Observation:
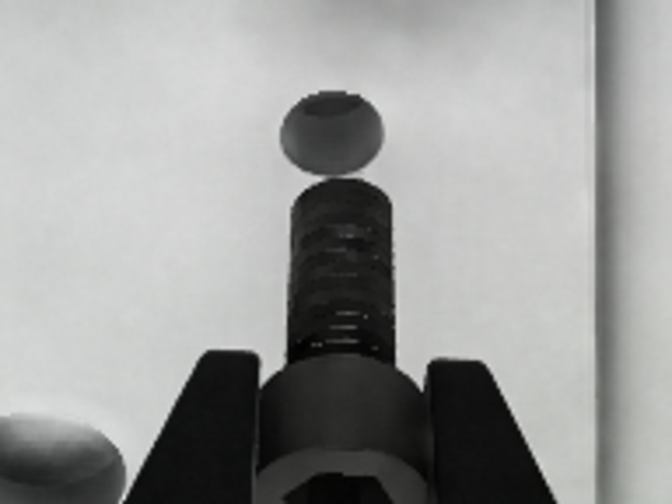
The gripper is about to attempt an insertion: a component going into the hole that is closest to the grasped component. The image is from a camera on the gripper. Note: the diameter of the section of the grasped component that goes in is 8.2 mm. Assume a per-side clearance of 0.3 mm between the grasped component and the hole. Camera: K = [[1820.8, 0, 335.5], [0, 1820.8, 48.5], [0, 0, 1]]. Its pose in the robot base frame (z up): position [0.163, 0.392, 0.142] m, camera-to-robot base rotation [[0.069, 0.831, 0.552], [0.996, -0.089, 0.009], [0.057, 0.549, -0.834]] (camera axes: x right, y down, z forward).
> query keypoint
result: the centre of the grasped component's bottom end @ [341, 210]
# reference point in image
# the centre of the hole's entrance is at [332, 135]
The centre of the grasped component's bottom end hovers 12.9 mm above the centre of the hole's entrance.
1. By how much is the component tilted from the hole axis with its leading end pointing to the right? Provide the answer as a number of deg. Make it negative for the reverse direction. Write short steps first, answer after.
Leading end at [341, 210]
20 mm back along its center line: [340, 407]
If it were straight, that would be at [358, 385]
The difference has a component of 20.4 px to the left
At about 14.04 px/mm, that's 20.4 / 14.04 = 1.5 mm
Its rear end leans asin(1.5 / 20) = 4° that way, so its leading end points to the right
Answer: +4
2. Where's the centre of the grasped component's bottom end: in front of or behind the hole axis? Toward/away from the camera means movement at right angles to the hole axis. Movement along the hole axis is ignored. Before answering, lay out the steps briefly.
Leading end at [341, 210], hole at [332, 135]
Gap along the axis ≈ 12.9 mm
Pushed straight in, it lands at [332, 116]
Its miss has a component of 18.3 px toward the viewer
Scale that way ≈ 9.4 px/mm
Offset = 18.3 / 9.4 = 1.9 mm
Answer: in front
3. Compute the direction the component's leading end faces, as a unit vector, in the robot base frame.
[-0.10, 0.07, -0.99]
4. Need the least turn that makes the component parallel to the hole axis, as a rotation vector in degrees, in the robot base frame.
[-4, -6, 0]
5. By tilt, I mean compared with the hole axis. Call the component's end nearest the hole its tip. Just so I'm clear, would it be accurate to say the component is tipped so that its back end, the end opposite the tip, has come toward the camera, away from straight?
No
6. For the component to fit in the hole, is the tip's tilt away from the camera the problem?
No
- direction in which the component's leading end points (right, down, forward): [0.01, -0.64, 0.77]
